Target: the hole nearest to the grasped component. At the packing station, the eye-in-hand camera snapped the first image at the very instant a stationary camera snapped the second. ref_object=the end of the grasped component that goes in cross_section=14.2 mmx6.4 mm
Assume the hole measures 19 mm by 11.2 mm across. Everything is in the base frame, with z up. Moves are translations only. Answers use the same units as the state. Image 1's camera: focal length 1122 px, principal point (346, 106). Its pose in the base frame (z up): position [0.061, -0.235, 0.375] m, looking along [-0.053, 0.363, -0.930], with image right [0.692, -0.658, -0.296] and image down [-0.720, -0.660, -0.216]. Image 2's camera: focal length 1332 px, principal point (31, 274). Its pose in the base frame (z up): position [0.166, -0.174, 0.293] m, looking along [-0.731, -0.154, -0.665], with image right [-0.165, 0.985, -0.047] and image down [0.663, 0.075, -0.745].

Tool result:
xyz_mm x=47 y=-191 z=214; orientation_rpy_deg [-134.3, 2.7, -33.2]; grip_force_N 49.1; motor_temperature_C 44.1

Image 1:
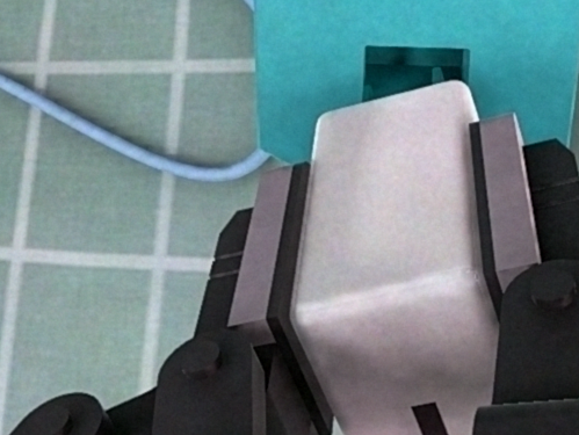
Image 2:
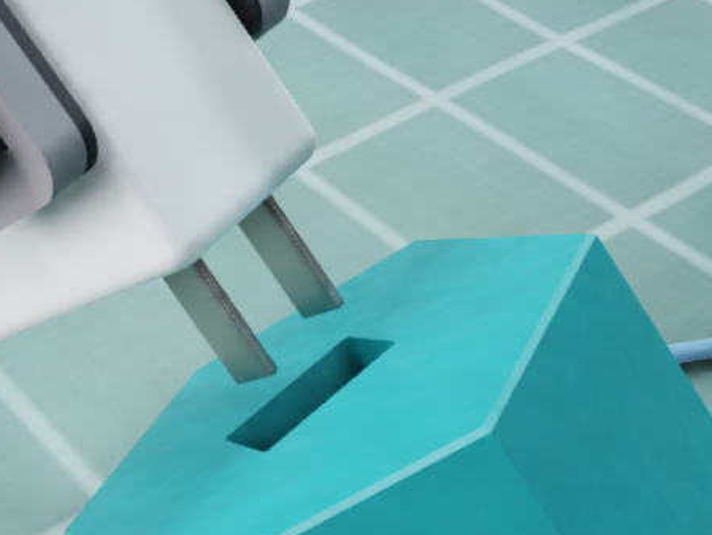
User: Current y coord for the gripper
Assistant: -191
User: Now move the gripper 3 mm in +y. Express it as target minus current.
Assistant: x=0 y=3 z=0
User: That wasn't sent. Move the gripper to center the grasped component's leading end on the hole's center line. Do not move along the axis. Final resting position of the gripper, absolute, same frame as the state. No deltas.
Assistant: x=49 y=-192 z=214
